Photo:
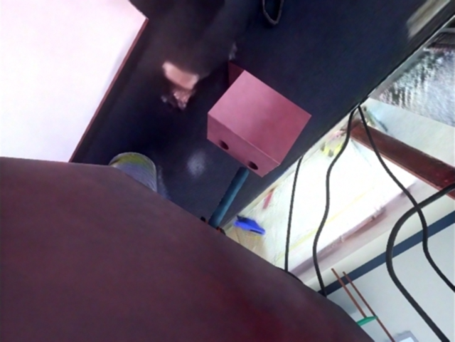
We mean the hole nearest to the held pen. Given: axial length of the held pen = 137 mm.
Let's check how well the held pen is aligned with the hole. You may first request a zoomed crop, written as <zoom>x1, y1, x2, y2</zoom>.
<zoom>210, 120, 310, 220</zoom>
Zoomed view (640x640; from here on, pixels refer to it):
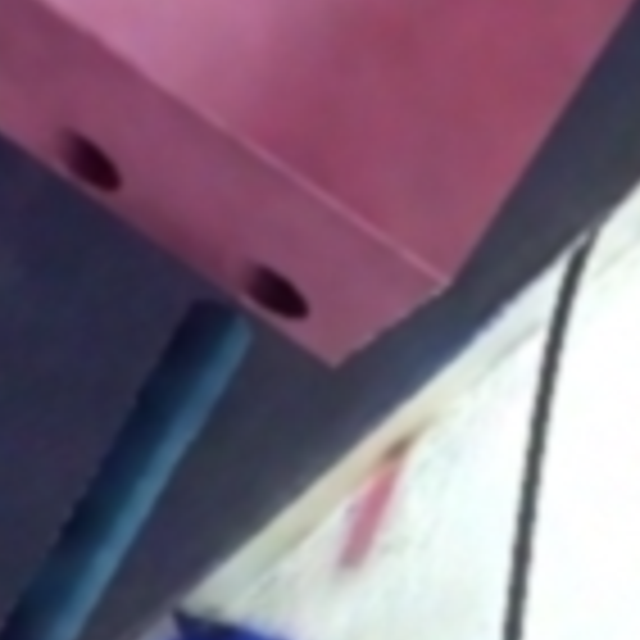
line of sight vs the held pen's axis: 66°

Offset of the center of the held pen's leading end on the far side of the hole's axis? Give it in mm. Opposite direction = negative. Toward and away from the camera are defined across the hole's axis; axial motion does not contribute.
6.2
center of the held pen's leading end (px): (224, 315)
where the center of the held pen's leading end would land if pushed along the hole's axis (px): (242, 289)
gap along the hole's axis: 5.4 mm

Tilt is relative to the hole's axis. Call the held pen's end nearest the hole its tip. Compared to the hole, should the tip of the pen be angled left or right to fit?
Right.

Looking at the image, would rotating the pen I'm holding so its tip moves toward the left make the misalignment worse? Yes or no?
Yes
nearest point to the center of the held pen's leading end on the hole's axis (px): (246, 315)
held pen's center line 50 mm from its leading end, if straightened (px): (37, 580)
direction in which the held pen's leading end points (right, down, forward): [0.50, -0.79, 0.35]
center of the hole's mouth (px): (265, 288)

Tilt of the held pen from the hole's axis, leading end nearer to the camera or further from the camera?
further

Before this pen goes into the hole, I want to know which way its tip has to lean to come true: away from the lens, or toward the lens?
Toward the lens
